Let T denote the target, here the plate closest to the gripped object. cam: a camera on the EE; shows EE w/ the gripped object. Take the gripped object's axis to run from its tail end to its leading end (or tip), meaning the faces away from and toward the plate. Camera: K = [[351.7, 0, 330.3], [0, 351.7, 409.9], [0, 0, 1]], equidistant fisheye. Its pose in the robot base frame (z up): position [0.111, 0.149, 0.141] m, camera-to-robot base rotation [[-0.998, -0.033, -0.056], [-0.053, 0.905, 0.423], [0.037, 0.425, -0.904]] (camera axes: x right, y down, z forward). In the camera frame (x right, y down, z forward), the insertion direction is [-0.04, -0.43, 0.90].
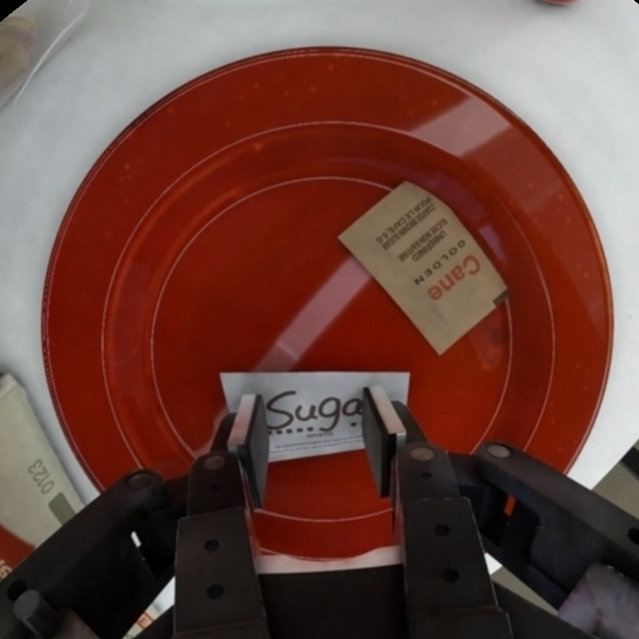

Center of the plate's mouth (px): [322, 383]
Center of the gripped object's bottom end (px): [316, 415]
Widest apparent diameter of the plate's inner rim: 551 px
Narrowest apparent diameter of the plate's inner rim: 526 px
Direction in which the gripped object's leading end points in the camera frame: [-0.05, -0.61, 0.79]
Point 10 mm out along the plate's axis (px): [322, 393]
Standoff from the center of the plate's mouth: 5.3 mm
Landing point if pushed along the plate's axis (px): [316, 409]
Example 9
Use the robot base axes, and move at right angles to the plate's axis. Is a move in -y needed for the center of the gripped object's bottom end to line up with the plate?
Yes
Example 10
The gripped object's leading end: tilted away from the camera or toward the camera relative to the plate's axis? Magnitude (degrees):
Toward, 12 deg
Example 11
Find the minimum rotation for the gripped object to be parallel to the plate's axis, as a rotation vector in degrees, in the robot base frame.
[12, 2, 0]
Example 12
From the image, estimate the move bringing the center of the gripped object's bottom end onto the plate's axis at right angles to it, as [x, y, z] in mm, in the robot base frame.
[-1.6, -10.6, 0.0]
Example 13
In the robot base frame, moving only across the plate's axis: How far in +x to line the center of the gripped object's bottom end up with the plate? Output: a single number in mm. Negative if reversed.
-1.6
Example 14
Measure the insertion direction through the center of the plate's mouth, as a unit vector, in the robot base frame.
[0.00, 0.00, -1.00]
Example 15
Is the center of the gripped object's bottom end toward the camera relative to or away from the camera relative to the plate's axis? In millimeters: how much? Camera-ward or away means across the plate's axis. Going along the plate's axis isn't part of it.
Away, 10.5 mm
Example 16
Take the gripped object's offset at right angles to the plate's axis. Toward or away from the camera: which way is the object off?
Away from the camera
